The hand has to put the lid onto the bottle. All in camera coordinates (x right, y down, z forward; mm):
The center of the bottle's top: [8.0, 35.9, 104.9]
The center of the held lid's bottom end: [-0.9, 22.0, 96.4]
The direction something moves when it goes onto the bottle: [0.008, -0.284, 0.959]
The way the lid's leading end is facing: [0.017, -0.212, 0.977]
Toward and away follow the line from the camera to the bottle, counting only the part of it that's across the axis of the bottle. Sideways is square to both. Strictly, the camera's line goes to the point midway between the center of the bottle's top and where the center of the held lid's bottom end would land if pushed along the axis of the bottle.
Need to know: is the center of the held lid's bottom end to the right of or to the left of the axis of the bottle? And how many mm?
left, 8.0 mm
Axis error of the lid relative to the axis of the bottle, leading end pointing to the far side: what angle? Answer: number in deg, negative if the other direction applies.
4
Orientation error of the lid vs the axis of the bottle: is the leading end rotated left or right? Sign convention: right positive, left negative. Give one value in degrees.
0
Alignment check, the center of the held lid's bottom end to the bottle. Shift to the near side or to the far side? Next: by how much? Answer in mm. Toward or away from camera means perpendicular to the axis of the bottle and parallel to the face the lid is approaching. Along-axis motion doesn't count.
far side, 16.2 mm
